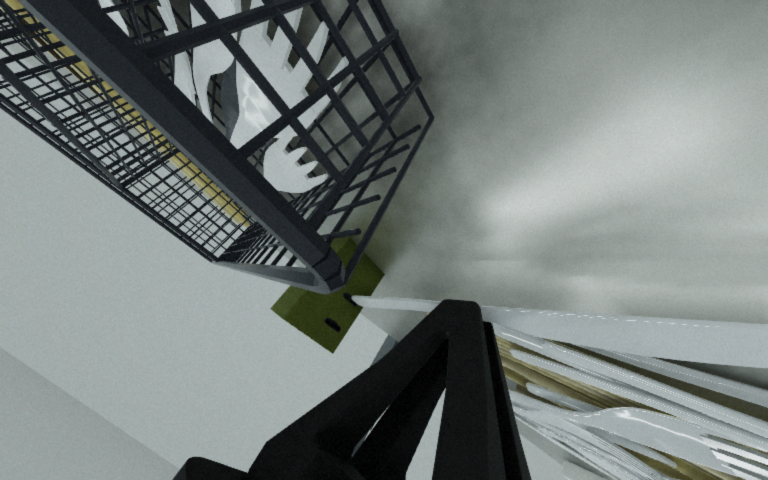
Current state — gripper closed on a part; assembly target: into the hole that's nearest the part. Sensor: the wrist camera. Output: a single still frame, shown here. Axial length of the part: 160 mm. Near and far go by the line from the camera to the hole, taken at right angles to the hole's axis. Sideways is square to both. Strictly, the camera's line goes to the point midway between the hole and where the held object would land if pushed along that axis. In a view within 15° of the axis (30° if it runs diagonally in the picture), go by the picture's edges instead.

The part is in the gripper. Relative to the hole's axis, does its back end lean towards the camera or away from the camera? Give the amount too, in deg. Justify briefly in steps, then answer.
If it were straight, the part would be seen about 33° from end-on
It's seen about 36° from end-on
Its back end leans 36 - 33 = 3° away from the camera, so its leading end points towards the camera
So: away, 3°
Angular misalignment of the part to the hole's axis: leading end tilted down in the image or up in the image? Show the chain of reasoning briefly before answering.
Leading end at (355, 300)
50 mm back along its center line: (416, 308)
If it were straight, that would be at (411, 318)
The difference has a component of 10.8 px up in the image
At about 2.2 px/mm, that's 10.8 / 2.2 = 4.9 mm
Its back end leans asin(4.9 / 50) = 6° that way, so its leading end points down in the image
So: down
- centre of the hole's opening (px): (350, 299)
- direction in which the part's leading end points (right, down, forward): [-0.68, 0.12, 0.72]
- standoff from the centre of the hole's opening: 6.0 mm
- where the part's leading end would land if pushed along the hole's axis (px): (350, 299)
